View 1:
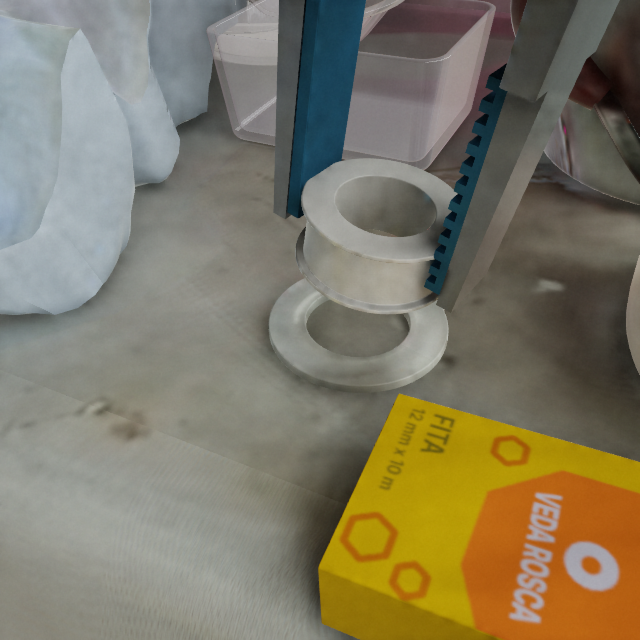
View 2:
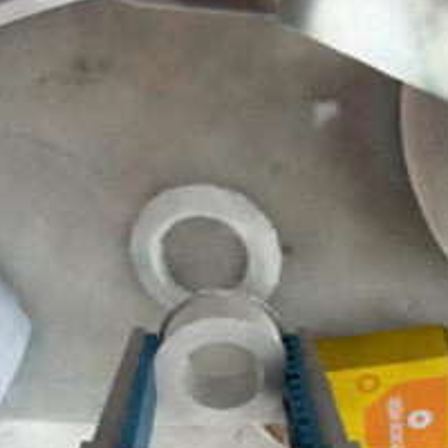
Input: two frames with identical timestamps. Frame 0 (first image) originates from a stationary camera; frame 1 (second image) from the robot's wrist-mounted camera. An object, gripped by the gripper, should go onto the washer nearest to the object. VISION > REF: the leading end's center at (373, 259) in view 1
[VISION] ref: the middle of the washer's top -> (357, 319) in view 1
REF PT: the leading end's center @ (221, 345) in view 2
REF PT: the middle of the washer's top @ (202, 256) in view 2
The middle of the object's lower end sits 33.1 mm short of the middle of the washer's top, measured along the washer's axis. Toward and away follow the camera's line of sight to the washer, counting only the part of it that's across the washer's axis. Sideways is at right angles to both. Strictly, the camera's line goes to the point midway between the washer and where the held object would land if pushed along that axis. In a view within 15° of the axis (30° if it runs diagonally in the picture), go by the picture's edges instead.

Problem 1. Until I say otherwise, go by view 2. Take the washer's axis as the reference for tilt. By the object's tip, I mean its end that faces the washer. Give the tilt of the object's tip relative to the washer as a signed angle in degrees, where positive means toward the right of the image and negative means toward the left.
-9°
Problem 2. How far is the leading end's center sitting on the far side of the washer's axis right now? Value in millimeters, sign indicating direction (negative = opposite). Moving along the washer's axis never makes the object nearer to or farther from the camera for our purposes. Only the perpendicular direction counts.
7
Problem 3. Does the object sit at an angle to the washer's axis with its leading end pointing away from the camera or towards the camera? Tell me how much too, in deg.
away, 4°
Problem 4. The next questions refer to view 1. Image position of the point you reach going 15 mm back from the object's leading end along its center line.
(385, 206)
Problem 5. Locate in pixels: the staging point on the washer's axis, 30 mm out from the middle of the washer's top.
(358, 230)
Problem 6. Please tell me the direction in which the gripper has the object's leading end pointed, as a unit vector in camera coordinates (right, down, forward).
[-0.11, 0.70, 0.71]
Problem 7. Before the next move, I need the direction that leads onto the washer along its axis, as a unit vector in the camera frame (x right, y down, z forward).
[0.03, 0.76, 0.65]
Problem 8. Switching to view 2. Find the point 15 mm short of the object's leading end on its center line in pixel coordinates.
(221, 376)
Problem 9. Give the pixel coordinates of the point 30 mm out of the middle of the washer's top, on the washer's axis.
(180, 299)
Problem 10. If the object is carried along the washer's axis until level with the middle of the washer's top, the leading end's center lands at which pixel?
(239, 291)
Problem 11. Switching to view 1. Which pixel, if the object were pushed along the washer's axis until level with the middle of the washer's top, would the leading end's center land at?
(371, 361)
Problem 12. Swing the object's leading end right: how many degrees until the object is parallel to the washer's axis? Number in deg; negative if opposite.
9
